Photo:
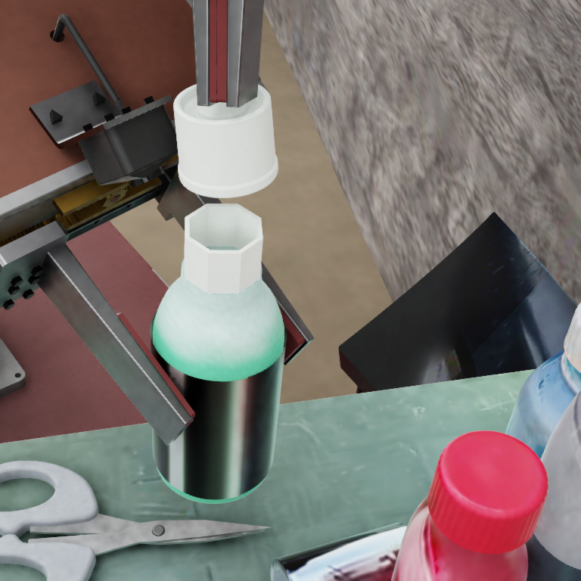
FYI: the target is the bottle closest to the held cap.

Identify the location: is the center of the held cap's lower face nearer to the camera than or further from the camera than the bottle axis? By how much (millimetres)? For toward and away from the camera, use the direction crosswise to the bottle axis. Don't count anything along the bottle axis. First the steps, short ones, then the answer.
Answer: Lower end at (228, 174), bottle at (223, 227)
Gap along the axis ≈ 10.7 mm
Pushed straight on, it lands at (227, 201)
Its miss has a component of 26.3 px further from the camera
Scale that way ≈ 1.99 px/mm
Offset = 26.3 / 1.99 = 13.2 mm
Answer: further, 13.2 mm

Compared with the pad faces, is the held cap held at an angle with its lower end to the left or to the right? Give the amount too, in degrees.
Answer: 0 degrees

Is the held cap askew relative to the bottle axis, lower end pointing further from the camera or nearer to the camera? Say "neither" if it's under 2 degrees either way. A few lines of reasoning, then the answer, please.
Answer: If it were straight, the held cap would be seen about 53° from end-on
It's seen about 60° from end-on
Its top leans 60 - 53 = 7° further from the camera, so its lower end points nearer to the camera
Answer: nearer

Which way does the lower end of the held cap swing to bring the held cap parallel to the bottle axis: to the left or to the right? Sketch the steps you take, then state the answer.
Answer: Lower end at (228, 174)
20 mm back along its center line: (223, 117)
If it were straight, that would be at (231, 121)
The difference has a component of 7.7 px to the left
At about 3.32 px/mm, that's 7.7 / 3.32 = 2.3 mm
Its top leans asin(2.3 / 20) = 7° that way, so its lower end points to the right
Answer: left

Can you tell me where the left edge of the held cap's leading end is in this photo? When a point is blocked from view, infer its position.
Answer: (179, 177)

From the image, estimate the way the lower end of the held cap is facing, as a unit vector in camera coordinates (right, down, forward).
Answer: [0.04, 0.80, 0.60]

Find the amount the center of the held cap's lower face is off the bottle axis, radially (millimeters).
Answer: 13.2 mm

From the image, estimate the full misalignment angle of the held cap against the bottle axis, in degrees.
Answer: 9 degrees
